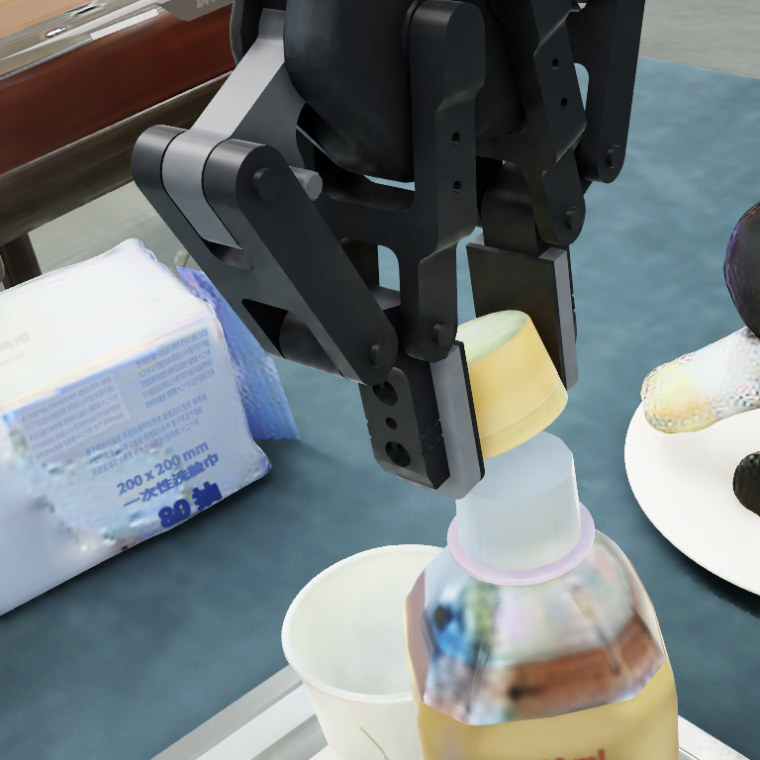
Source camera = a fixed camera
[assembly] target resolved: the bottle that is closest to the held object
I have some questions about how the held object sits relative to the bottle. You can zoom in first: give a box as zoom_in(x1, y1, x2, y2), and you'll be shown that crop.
zoom_in(380, 280, 640, 540)
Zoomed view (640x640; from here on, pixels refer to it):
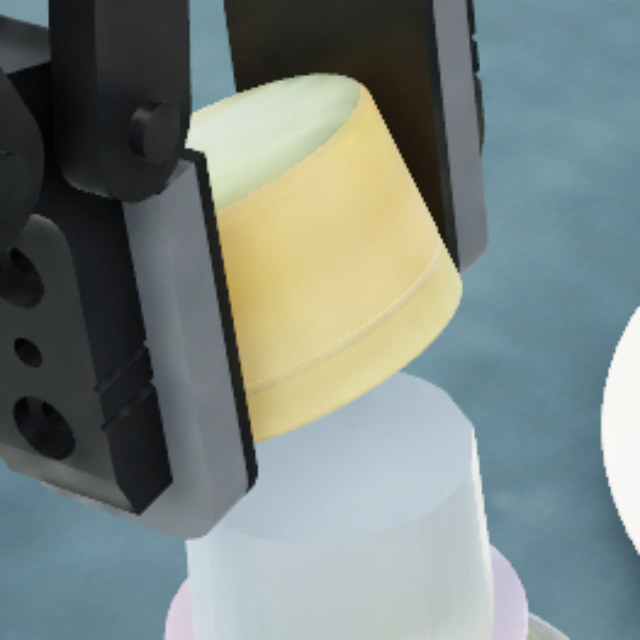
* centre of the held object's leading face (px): (300, 358)
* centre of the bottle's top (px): (327, 451)
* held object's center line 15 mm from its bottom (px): (227, 216)
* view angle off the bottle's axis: 54 degrees
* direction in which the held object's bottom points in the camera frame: [0.45, 0.85, 0.27]
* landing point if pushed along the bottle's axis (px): (311, 442)
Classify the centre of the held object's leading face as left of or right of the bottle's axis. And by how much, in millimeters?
left, 1.4 mm
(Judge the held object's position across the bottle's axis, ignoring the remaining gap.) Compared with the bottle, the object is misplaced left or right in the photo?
Left
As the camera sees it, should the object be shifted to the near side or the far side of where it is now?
the near side
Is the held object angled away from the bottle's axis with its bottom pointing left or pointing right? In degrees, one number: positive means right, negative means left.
18
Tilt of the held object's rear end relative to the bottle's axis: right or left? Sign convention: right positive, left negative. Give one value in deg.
-18
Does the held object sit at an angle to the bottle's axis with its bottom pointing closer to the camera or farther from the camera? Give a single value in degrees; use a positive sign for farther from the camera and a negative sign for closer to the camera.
-14
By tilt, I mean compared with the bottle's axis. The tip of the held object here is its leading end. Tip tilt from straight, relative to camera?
14° toward the camera.
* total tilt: 23 degrees
